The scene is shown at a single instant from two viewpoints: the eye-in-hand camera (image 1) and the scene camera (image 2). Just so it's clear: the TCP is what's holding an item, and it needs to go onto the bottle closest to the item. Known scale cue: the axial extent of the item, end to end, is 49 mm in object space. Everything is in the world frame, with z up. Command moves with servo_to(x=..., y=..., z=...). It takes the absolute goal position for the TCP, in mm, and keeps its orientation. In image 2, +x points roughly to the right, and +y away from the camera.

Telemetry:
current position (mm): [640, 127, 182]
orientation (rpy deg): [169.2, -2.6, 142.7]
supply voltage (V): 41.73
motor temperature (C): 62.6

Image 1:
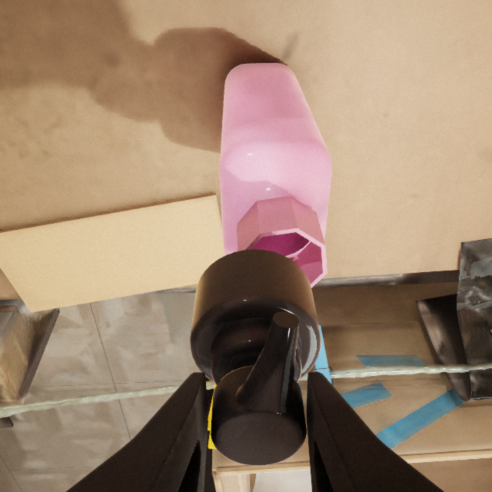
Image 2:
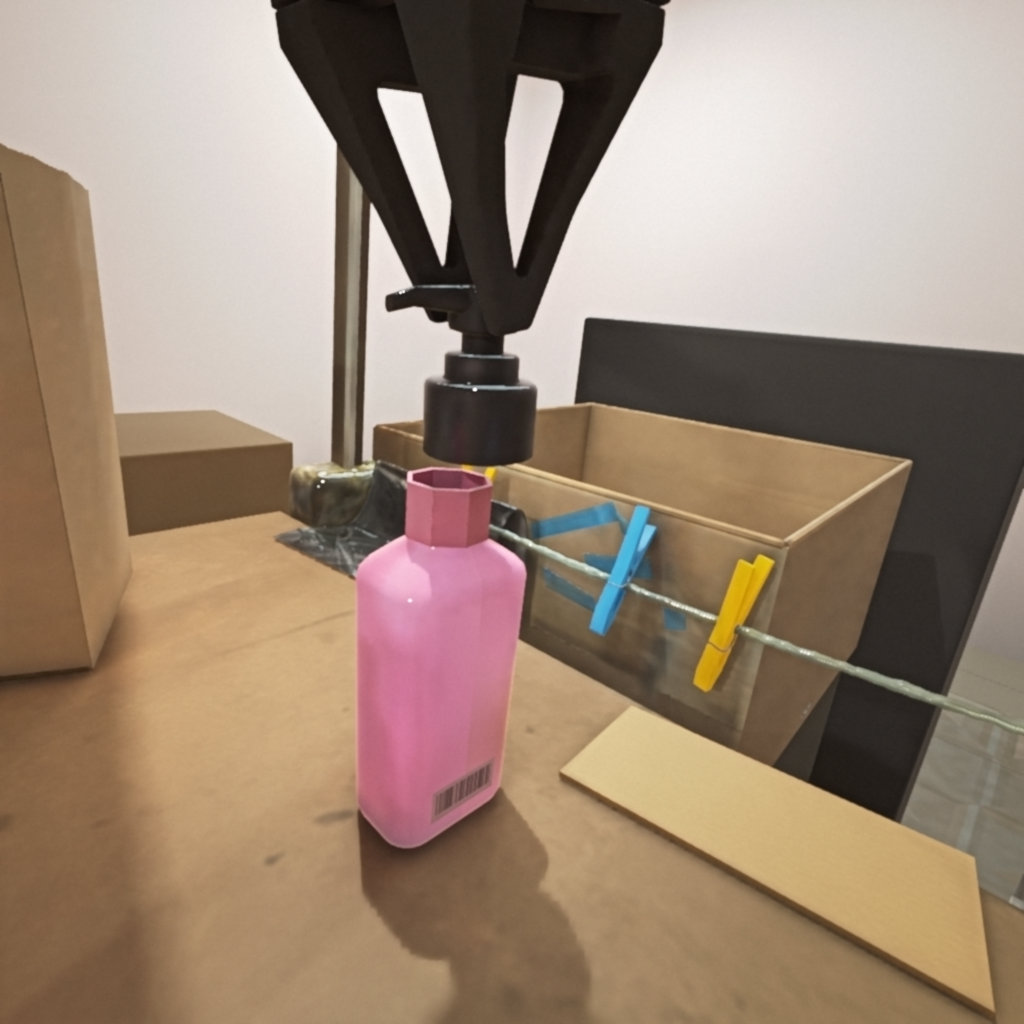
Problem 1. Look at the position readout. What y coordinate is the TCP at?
127
